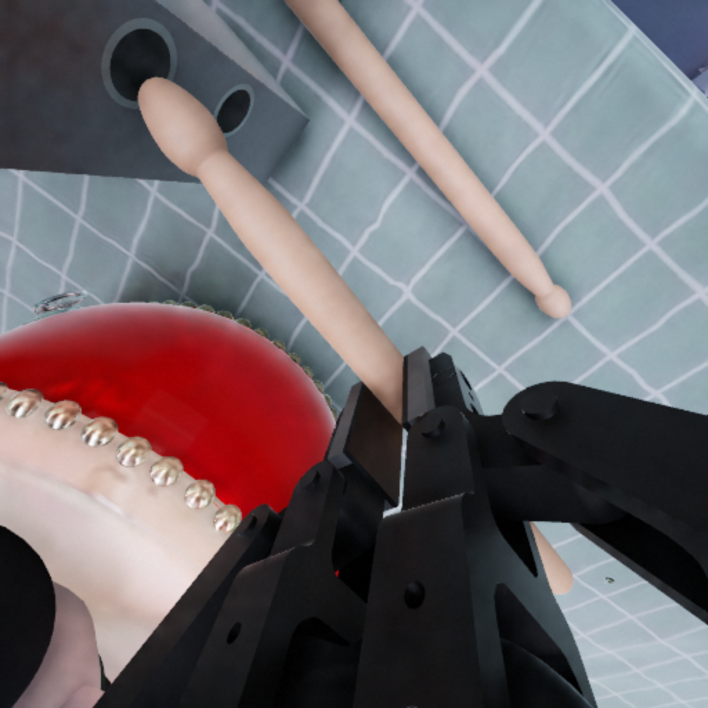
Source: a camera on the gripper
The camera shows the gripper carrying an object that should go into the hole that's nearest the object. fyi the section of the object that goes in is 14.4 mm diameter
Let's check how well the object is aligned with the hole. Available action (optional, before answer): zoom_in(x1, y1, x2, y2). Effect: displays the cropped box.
zoom_in(0, 0, 370, 370)
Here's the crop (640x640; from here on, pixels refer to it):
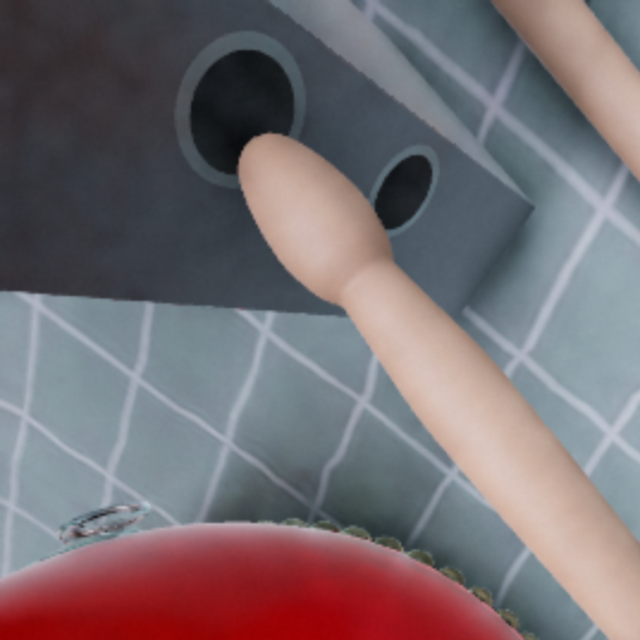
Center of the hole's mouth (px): [245, 117]
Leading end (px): [255, 148]
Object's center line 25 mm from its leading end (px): [401, 324]
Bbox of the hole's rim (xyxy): [189, 49, 294, 175]
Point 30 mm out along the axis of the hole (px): [421, 299]
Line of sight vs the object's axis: 63°
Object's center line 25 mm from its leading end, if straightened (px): [407, 305]
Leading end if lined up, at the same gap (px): [281, 154]
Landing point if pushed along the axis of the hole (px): [217, 109]

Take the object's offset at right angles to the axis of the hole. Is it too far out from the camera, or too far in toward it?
Too far in toward the camera, 4 mm.

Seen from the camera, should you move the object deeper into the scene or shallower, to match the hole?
Deeper

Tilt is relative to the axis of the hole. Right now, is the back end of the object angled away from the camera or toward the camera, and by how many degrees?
Away from the camera, 8 degrees

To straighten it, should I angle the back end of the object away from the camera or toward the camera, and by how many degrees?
Toward the camera, 8 degrees

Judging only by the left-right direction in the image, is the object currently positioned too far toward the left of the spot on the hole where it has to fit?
Yes

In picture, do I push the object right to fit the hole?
Yes
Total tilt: 10°
